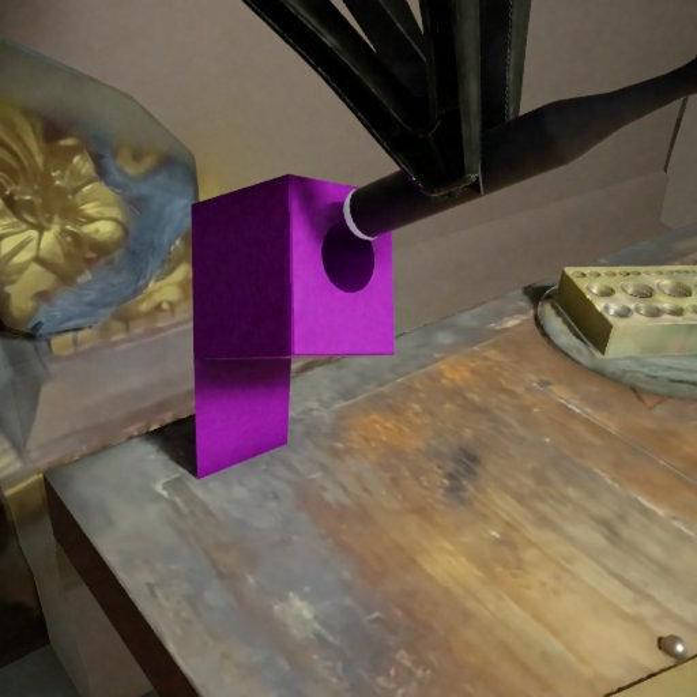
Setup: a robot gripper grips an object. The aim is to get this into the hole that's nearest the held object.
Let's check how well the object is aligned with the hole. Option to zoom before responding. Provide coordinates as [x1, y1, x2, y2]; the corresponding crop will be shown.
[200, 60, 460, 320]
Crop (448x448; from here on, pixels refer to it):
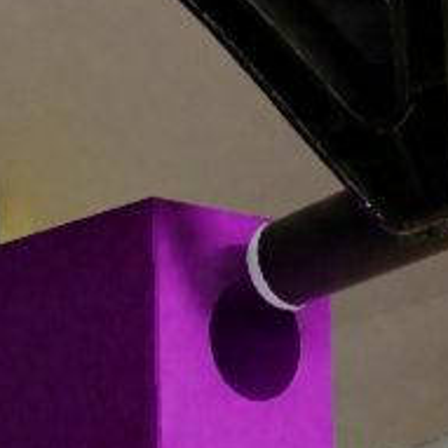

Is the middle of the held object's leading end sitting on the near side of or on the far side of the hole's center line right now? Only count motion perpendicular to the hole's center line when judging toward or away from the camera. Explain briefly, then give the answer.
Leading end at (270, 270), hole at (256, 339)
Gap along the axis ≈ 7.7 mm
Pushed straight in, it lands at (235, 278)
Its miss has a component of 9.0 px to the near side
Scale that way ≈ 4.83 px/mm
Offset = 9.0 / 4.83 = 1.9 mm
Final answer: Near side

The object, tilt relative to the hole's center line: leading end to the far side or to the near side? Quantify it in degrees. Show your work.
If it were straight, the object would be seen about 45° from end-on
It's seen about 50° from end-on
Its back end leans 50 - 45 = 5° to the far side, so its leading end points to the near side
Final answer: Near side, 5 degrees

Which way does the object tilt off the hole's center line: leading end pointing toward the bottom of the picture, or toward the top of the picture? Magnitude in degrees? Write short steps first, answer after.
Leading end at (270, 270)
10 mm back along its center line: (321, 250)
If it were straight, that would be at (320, 259)
The difference has a component of 9.6 px toward the top of the picture
At about 7.23 px/mm, that's 9.6 / 7.23 = 1.3 mm
Its back end leans asin(1.3 / 10) = 7° that way, so its leading end points toward the bottom of the picture
Final answer: Down, 7 degrees
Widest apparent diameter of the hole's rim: 126 px
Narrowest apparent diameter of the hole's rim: 90 px
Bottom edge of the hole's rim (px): (268, 401)
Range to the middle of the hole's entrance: 20.5 cm
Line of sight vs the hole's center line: 44 degrees
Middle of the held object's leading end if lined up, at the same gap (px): (292, 333)
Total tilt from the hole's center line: 9 degrees
